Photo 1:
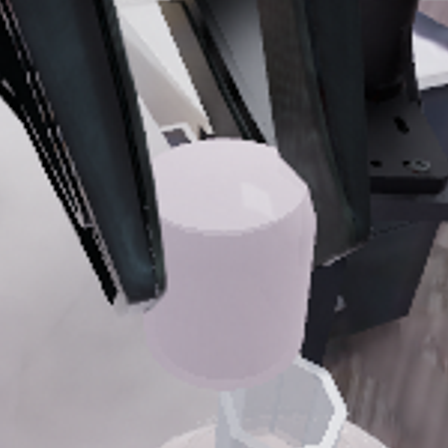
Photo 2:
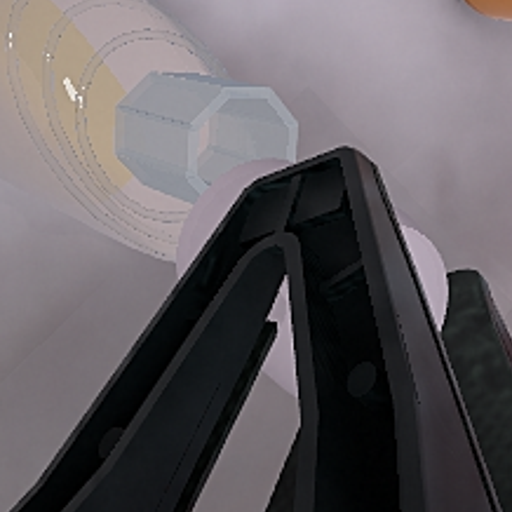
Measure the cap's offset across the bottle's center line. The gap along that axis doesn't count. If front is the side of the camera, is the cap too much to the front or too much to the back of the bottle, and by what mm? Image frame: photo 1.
Too much to the back, 5.3 mm.
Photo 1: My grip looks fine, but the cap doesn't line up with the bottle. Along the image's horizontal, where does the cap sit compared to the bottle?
To the left of it.
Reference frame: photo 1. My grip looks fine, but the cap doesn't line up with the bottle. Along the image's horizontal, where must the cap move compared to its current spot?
To the right of it.
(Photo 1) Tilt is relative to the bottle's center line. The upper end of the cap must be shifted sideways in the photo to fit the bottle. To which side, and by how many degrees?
Right, 4°
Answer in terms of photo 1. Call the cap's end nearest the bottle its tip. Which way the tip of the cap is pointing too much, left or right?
It points too much to the right.
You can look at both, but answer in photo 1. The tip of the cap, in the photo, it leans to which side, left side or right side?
right
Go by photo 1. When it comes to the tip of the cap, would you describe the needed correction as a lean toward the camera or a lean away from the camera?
Away
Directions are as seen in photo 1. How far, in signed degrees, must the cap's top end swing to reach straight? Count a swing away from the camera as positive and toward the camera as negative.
-4°
